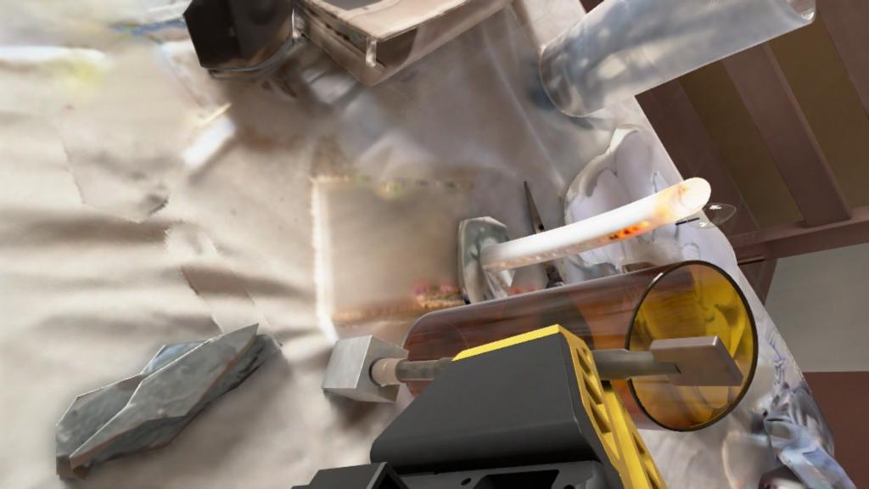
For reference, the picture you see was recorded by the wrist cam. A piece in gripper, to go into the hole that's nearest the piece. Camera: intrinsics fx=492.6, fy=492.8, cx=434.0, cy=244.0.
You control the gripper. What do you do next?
Shift the piece 1.9 mm away from the camera. Then guide it straight in.
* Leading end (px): (378, 371)
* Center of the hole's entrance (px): (381, 371)
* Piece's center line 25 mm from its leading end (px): (404, 371)
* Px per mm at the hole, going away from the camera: 1.6
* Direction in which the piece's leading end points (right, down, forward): [-0.58, 0.22, 0.78]
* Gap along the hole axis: 0.9 mm
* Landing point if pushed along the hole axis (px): (378, 372)
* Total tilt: 0°
